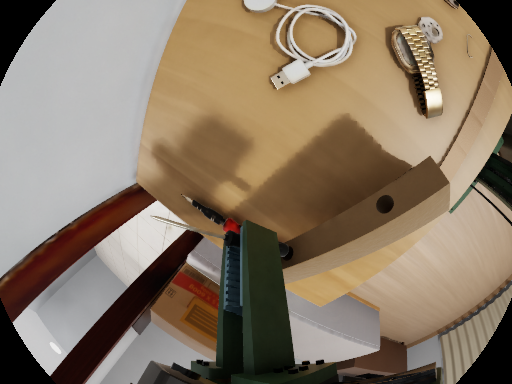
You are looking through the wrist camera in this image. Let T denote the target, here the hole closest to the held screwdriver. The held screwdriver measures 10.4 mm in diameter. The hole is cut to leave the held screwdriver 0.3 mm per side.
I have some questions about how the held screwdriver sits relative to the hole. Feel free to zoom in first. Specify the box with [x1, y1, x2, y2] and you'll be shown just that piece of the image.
[240, 220, 340, 320]
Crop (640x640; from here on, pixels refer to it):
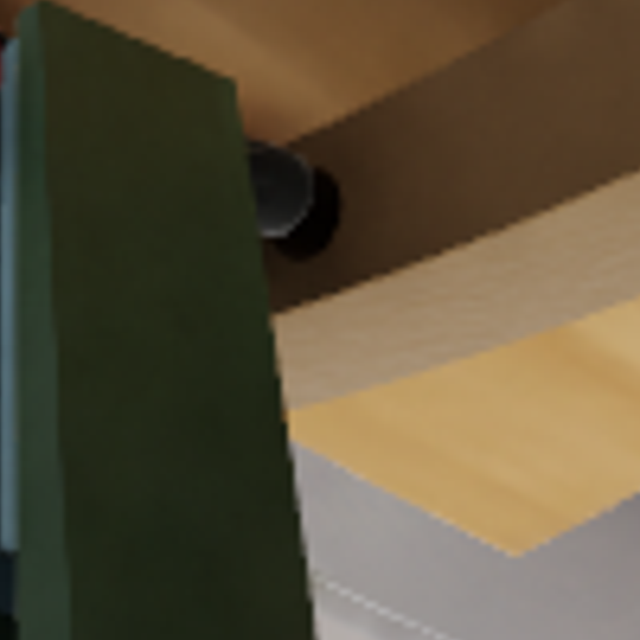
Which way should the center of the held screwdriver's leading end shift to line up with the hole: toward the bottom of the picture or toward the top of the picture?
down
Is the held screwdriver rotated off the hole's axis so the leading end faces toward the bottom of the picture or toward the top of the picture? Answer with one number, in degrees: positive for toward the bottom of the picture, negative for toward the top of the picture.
-5
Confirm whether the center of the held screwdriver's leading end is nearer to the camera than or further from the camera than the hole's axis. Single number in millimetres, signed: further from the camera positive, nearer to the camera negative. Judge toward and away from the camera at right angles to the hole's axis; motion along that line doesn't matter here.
+0.4
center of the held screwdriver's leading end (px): (287, 193)
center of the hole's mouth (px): (304, 214)
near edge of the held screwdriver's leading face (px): (317, 202)
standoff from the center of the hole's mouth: 3.3 mm
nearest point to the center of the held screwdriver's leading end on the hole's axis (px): (285, 208)
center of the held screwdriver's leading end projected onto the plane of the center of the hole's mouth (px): (307, 199)
